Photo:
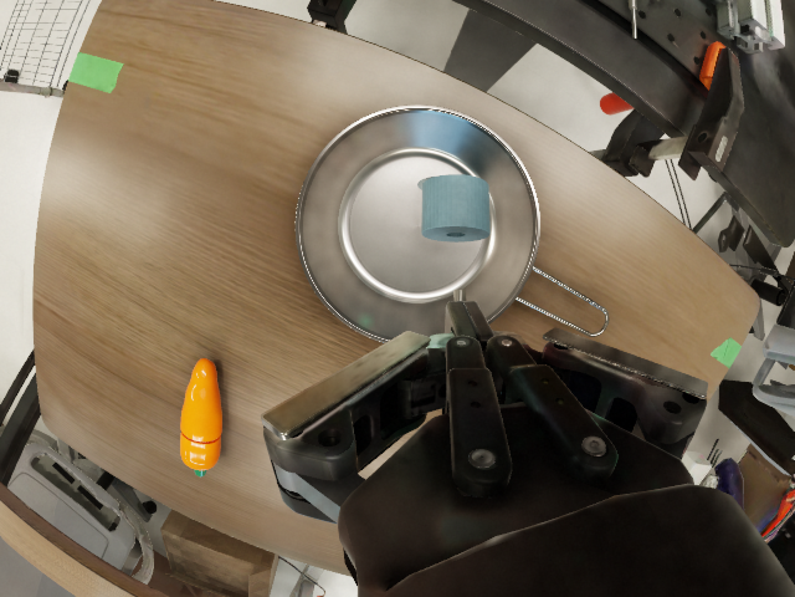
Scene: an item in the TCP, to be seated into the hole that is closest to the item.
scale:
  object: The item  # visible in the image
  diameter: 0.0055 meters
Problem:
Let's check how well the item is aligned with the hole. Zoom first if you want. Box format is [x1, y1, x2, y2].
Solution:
[390, 200, 520, 330]
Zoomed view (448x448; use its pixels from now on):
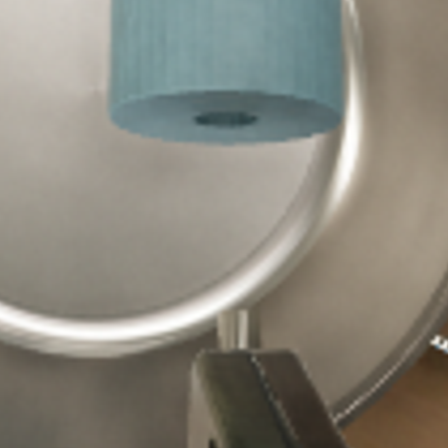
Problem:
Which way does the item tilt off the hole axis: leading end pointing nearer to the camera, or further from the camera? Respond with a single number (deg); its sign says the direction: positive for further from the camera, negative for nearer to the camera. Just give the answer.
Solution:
2
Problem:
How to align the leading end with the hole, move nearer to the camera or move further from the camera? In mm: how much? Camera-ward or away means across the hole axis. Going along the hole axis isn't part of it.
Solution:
Unclear from this view: probably between 9.0 mm nearer and 2.0 mm further. A closer look or another angle would help.
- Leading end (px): (239, 310)
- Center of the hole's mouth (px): (225, 120)
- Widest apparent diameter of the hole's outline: 64 px
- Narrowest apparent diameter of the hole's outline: 15 px
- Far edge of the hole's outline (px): (226, 127)
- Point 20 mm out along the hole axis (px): (225, 268)
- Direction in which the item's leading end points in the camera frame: [-0.03, -0.99, 0.10]
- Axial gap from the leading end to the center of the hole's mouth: 25.5 mm
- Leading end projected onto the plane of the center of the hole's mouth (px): (240, 121)
